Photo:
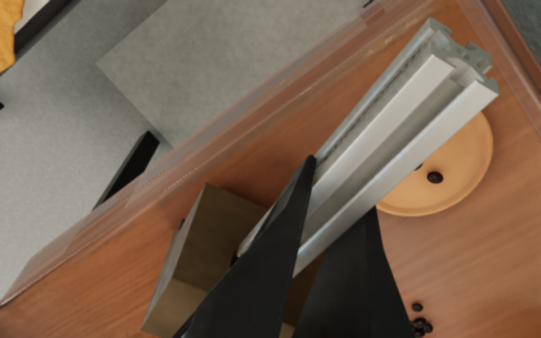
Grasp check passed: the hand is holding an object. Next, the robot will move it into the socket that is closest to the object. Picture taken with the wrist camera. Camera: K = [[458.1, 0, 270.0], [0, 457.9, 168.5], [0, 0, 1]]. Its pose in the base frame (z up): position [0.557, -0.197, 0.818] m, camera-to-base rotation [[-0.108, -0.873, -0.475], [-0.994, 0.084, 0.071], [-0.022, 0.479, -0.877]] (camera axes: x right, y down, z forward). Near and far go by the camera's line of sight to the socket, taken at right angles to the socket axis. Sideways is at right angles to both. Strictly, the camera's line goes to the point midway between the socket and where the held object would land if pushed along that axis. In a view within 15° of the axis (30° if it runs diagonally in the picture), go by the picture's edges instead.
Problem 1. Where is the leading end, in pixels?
[255, 270]
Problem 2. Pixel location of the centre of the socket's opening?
[251, 276]
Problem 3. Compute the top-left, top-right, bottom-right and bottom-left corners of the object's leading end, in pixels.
[240, 242], [279, 261], [270, 299], [228, 280]
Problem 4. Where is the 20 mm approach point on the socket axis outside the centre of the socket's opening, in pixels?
[269, 253]
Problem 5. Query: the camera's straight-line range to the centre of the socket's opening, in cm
22.5 cm
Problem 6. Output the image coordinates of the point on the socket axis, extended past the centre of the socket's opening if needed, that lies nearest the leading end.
[258, 266]
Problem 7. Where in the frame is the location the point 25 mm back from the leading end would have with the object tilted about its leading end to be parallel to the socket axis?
[279, 239]
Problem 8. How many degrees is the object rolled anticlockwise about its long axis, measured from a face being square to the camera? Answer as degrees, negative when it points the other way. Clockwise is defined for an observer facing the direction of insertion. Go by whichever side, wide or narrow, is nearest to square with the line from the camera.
+24
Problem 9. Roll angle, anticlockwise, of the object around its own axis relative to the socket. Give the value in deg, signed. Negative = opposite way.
-2
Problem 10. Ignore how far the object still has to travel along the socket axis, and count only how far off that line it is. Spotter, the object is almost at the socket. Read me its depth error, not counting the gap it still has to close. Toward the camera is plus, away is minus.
+3.0 mm
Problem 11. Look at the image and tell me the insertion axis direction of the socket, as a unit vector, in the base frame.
[-0.82, 0.54, -0.20]
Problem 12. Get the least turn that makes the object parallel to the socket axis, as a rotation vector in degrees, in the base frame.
[4, 6, 0]
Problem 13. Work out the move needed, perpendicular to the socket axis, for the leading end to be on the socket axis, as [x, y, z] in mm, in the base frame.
[-0.3, -1.4, -2.7]
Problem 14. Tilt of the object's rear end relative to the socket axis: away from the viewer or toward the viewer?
Toward
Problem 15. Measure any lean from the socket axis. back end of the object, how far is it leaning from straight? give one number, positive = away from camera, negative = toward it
-6°
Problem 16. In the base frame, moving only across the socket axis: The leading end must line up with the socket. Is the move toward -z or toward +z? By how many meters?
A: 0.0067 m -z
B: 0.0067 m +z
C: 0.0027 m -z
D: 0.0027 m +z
C
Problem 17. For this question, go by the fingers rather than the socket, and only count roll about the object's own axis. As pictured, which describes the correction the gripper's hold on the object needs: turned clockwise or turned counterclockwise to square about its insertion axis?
It needs to be turned counterclockwise.
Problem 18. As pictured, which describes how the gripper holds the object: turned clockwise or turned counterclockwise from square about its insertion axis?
It's held turned clockwise from square.
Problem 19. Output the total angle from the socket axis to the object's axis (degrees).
7
